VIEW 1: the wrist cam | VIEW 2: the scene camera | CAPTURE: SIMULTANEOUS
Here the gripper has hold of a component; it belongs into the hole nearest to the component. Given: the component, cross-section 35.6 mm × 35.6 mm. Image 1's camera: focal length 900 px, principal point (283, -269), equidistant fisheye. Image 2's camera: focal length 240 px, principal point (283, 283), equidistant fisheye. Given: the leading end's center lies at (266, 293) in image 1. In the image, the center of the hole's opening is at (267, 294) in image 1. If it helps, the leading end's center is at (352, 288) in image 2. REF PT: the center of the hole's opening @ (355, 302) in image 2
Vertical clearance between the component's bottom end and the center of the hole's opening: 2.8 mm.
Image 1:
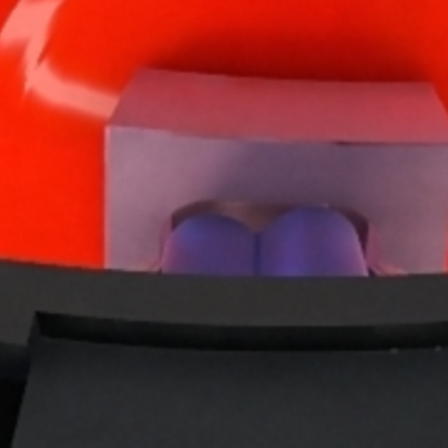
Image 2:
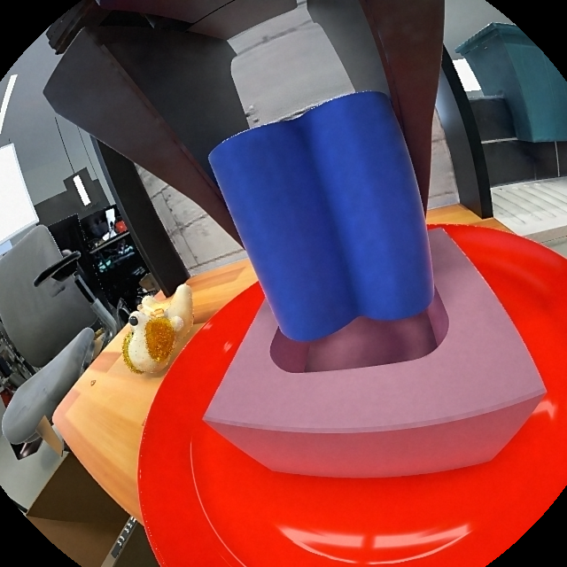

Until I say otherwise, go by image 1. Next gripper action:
Swing the component's back end 6 deg further from the camera, pivoting on its leading end. Roll it 8 deg clockwise, as seen from its back end. Shift the component 2 mm further from the camera. Then guide it straight in.

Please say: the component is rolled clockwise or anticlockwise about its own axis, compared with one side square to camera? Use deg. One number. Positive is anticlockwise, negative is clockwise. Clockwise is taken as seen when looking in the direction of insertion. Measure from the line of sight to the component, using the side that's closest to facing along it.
5

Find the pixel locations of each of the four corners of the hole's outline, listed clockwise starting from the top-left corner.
(160, 195), (385, 206), (366, 378), (158, 368)

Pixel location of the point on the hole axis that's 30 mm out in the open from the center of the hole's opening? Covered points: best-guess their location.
(264, 385)

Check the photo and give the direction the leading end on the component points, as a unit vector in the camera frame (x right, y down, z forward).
[-0.02, 0.17, 0.99]

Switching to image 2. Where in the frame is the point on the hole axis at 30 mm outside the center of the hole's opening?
(315, 185)

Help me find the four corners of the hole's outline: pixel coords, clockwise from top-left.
(297, 276), (417, 249), (461, 350), (258, 374)

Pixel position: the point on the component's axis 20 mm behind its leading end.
(329, 212)

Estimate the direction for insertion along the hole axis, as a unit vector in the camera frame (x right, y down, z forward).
[0.39, 0.82, 0.43]

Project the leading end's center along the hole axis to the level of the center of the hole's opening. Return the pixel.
(355, 297)

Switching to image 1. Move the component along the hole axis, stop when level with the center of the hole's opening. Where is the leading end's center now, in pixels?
(266, 285)
